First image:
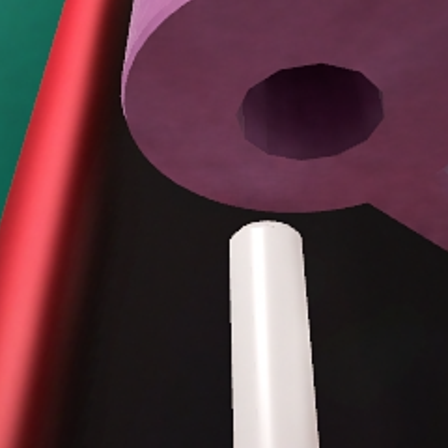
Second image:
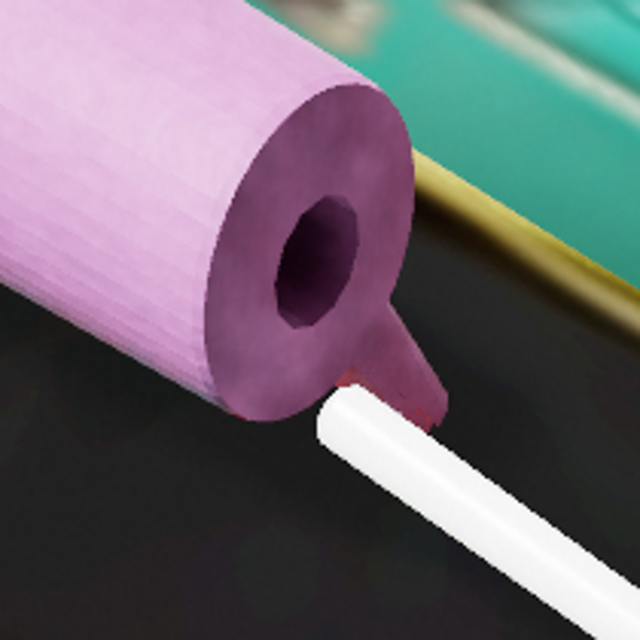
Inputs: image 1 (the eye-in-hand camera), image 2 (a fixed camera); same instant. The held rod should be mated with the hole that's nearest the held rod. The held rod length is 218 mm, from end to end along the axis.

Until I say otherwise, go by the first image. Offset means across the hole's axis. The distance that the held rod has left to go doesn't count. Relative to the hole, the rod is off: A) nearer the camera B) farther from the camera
B

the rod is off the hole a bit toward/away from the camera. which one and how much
away, 7 mm

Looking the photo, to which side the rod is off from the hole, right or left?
Left

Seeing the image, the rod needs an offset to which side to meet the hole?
The right

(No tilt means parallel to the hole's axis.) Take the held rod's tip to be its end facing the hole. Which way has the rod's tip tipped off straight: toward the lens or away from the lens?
Toward the lens, by 9°.
